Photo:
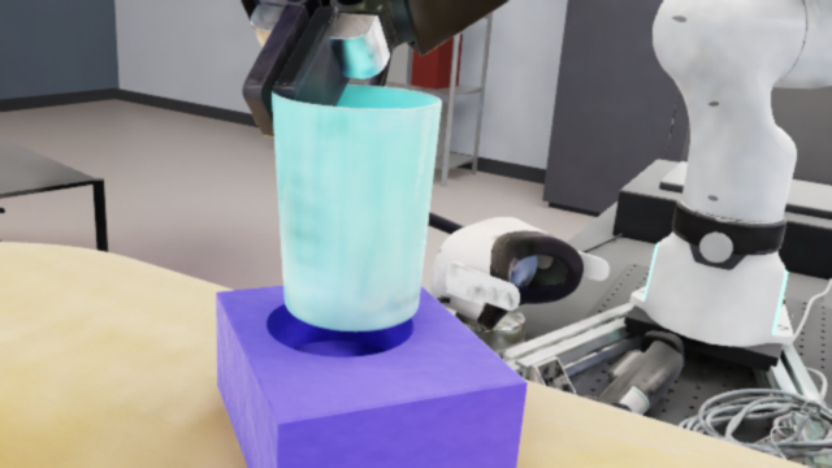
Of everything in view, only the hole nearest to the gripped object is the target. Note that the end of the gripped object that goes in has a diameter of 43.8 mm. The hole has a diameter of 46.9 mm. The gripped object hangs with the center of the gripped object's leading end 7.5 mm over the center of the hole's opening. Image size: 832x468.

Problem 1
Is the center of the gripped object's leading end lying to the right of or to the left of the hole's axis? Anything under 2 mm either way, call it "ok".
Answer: right
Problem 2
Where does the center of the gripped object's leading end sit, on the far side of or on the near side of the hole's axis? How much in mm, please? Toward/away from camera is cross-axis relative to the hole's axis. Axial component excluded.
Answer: near side, 1.8 mm
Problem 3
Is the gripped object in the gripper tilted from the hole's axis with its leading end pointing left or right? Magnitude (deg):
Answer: 0 deg
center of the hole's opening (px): (340, 322)
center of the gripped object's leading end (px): (351, 304)
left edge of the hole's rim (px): (266, 320)
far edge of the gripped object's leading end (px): (352, 278)
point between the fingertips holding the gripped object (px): (276, 114)
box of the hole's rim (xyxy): [266, 294, 413, 357]
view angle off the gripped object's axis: 66 deg
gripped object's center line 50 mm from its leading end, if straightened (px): (359, 148)
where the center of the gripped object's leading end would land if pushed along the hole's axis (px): (350, 325)
